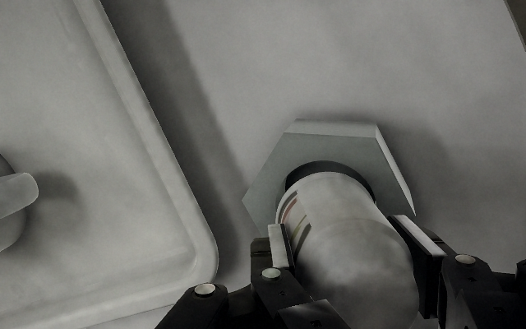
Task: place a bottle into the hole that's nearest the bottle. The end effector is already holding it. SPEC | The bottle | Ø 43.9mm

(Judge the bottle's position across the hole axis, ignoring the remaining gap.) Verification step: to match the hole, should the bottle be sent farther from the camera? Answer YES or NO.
NO

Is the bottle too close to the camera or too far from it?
Too far

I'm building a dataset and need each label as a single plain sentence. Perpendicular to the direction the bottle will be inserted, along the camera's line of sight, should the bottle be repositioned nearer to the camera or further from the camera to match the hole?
It should be repositioned nearer to the camera.

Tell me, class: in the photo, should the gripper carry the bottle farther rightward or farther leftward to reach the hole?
It should carry it farther leftward.

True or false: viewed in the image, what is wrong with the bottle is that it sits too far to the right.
True

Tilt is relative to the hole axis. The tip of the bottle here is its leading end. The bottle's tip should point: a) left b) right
b

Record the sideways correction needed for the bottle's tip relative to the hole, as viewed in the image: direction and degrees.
Right, 15°

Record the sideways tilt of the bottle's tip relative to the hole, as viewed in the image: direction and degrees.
Left, 15°

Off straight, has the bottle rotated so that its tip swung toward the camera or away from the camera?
Away from the camera

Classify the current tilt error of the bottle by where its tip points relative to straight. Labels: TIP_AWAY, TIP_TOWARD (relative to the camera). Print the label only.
TIP_AWAY

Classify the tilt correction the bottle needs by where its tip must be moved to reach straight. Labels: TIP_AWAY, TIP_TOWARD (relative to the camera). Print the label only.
TIP_TOWARD
